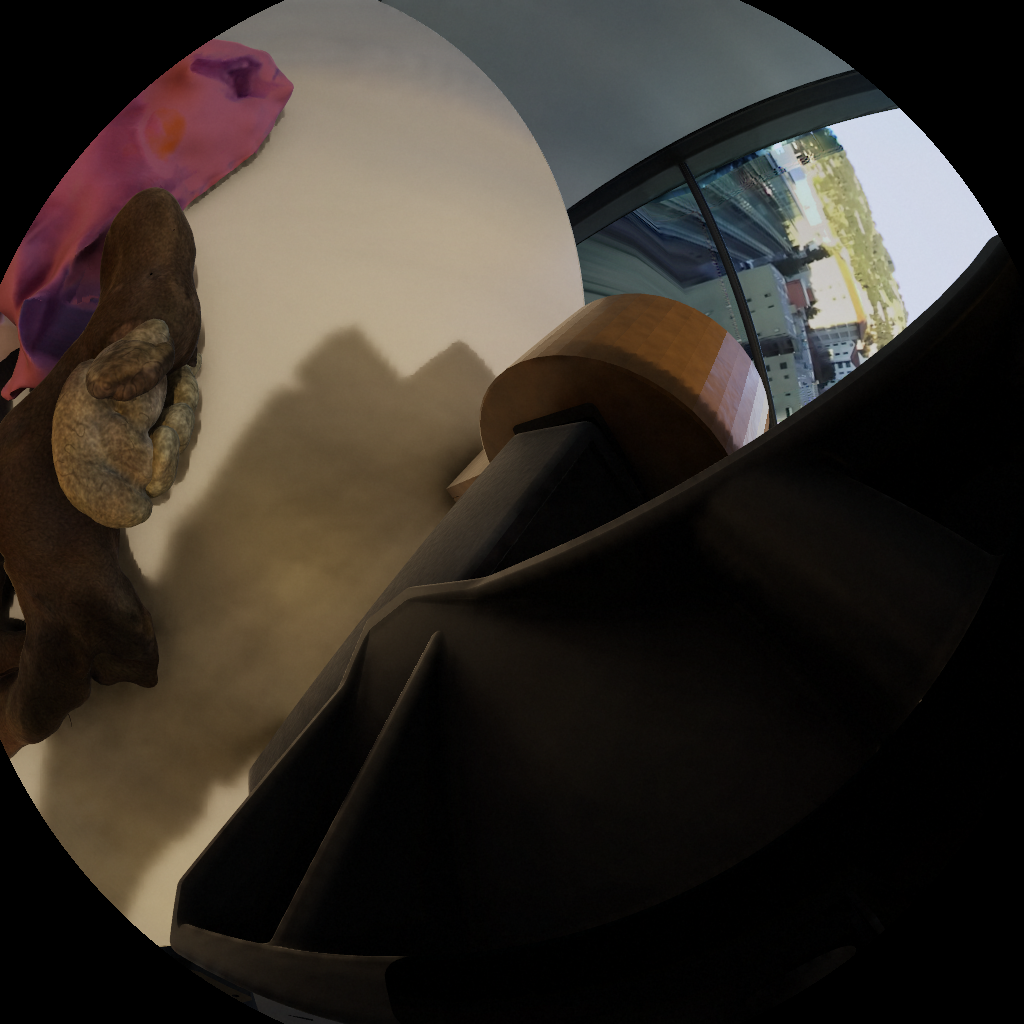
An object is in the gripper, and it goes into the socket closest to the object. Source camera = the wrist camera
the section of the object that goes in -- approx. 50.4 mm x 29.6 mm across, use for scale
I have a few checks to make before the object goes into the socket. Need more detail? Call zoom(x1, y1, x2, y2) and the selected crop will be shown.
zoom(420, 280, 780, 640)
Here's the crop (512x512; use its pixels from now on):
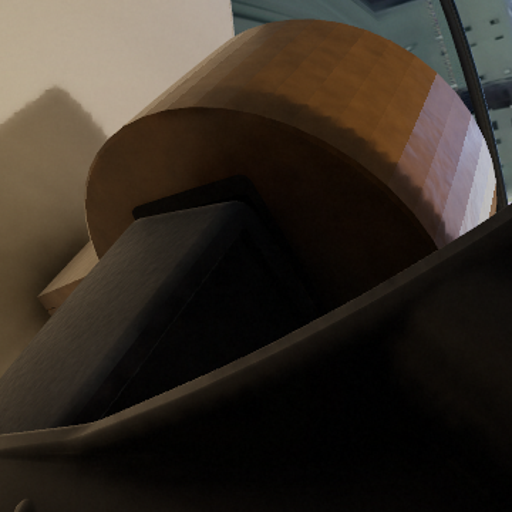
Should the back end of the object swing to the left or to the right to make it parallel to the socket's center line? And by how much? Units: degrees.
0°
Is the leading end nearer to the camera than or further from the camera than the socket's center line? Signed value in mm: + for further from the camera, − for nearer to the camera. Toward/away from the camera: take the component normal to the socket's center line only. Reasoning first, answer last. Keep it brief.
Leading end at [256, 294], socket at [252, 300]
Gap along the axis ≈ 6.8 mm
Pushed straight in, it lands at [270, 272]
Its miss has a component of 33.6 px nearer to the camera
Scale that way ≈ 2.77 px/mm
Offset = 33.6 / 2.77 = 12.1 mm
Answer: -12.1
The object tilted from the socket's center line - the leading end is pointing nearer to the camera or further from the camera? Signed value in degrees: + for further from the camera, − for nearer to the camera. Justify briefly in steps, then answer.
If it were straight, the object would be seen about 54° from end-on
It's seen about 59° from end-on
Its back end leans 59 - 54 = 5° further from the camera, so its leading end points nearer to the camera
Answer: -5
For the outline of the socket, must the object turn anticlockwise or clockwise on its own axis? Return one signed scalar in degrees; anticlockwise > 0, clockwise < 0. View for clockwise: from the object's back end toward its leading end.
1
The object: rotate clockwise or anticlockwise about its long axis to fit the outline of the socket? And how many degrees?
1° anticlockwise
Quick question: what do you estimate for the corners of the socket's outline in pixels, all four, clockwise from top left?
[143, 220], [247, 192], [355, 379], [254, 375]
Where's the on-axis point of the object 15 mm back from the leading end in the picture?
[218, 350]
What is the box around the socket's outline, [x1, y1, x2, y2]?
[143, 192, 355, 379]
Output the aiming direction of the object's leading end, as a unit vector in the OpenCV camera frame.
[0.58, -0.74, 0.34]
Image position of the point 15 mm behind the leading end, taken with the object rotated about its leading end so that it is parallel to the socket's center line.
[220, 348]
